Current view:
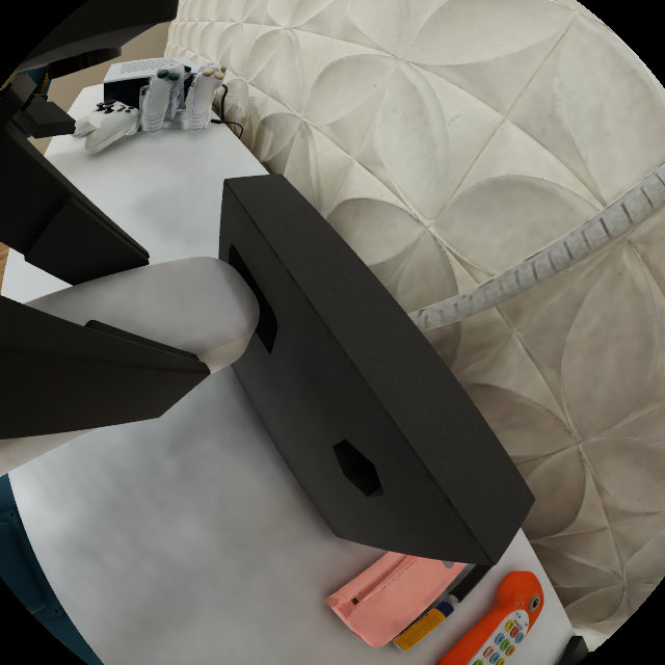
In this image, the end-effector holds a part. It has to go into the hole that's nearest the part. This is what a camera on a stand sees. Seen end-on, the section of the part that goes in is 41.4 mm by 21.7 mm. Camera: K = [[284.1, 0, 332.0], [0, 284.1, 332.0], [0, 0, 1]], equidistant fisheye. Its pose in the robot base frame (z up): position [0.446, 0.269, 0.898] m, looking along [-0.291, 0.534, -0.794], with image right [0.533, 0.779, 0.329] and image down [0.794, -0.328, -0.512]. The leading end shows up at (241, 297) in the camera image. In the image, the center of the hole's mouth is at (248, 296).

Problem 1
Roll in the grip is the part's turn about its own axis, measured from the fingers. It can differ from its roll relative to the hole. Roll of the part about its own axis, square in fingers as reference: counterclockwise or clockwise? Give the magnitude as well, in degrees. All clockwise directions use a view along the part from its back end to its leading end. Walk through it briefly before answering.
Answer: Across its leading end, its midline runs from (228, 279) to (256, 317)
Square in the fingers, that would run from (228, 279) to (256, 318)
So it's rolled about 1° counterclockwise
So: 1° counterclockwise

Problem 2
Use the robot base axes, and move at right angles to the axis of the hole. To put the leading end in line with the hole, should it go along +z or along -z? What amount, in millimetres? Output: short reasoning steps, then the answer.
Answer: Move down in the image ≈ 0.4 mm, along [0.83, 0.00, -0.56]
Move farther from the camera ≈ 0.0 mm, along [-0.56, 0.00, -0.83]
z: 0.4 × -0.56 + 0.0 × -0.83 = -0.2 mm
So: 0.2 mm -z

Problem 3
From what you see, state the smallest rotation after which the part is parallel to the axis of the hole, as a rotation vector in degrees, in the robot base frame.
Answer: [13, 0, -8]

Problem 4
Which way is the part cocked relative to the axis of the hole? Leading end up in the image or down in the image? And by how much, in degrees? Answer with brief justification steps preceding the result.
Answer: Leading end at (241, 297)
30 mm back along its center line: (173, 319)
If it were straight, that would be at (170, 321)
The difference has a component of 0.8 px up in the image
At about 2.8 px/mm, that's 0.8 / 2.8 = 0.3 mm
Its back end leans asin(0.3 / 30) = 1° that way, so its leading end points down in the image
So: 1° down

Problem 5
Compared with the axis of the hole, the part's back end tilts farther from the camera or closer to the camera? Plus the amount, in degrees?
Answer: 15° closer

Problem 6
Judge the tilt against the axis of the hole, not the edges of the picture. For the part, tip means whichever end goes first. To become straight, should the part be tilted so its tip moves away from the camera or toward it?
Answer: It should be tilted so its tip moves toward the camera.

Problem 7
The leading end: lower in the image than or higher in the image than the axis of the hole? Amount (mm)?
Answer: 0.4 mm higher

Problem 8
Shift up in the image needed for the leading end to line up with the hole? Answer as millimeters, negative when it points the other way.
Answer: -0.4

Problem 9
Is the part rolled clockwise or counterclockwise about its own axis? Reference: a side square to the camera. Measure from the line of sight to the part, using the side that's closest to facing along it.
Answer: Counterclockwise

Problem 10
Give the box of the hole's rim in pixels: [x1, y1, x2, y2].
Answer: [227, 244, 277, 354]

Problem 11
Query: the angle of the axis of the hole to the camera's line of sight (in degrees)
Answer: 71

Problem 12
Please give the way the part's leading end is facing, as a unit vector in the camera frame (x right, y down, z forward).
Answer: [0.61, -0.31, 0.73]

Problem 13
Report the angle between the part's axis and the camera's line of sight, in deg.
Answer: 58

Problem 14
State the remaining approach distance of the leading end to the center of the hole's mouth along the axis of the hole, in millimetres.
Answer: 2.8 mm

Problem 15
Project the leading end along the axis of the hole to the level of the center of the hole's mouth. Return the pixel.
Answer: (248, 295)

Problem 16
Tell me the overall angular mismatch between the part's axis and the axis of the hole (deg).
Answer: 15
